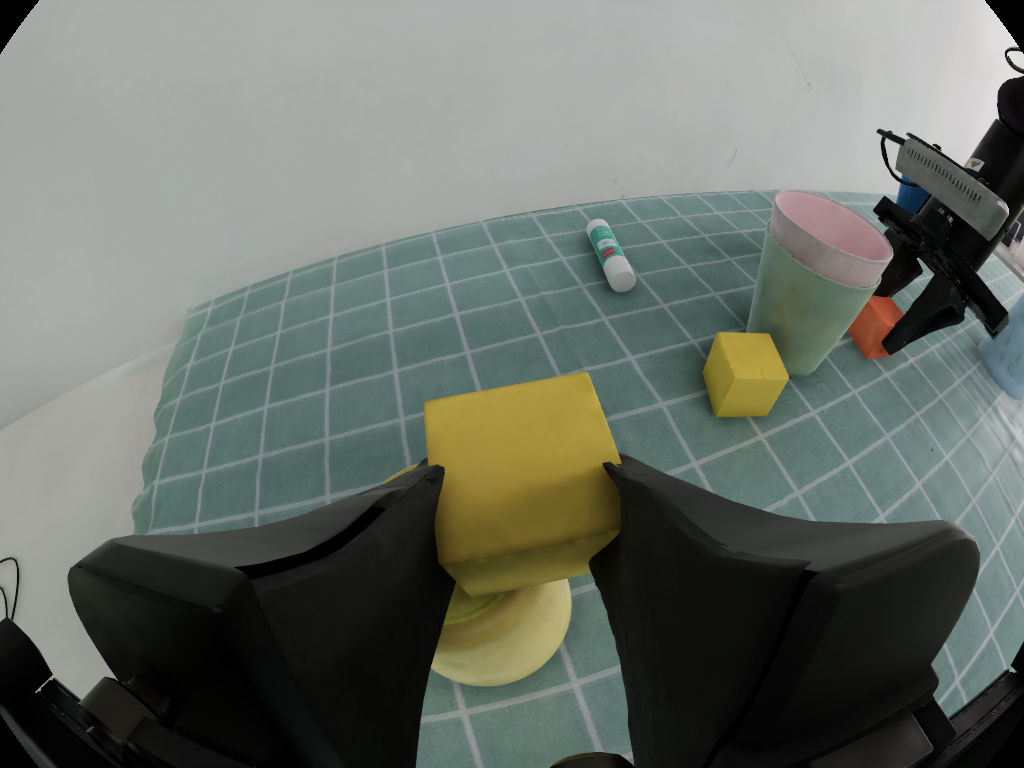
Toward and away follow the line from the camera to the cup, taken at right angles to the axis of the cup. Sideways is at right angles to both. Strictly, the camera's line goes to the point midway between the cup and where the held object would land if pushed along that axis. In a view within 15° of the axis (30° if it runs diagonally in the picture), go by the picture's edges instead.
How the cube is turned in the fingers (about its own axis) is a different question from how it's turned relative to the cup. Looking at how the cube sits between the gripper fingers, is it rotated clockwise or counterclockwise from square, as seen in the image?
Counterclockwise
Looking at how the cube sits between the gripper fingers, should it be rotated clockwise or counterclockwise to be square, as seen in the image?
Clockwise
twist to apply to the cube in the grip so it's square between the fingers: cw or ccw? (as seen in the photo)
cw
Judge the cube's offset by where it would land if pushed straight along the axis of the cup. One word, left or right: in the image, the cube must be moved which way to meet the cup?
left
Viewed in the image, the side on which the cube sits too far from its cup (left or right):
Right
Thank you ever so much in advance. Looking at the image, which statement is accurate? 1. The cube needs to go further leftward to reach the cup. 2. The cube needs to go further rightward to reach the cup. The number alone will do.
1
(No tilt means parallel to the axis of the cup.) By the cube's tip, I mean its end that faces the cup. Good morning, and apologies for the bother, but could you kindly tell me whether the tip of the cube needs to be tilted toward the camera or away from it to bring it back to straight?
Toward
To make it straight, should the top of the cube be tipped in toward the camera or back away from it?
It should be tipped 3 degrees back away from the camera.
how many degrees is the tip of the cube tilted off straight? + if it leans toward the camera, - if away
-3°
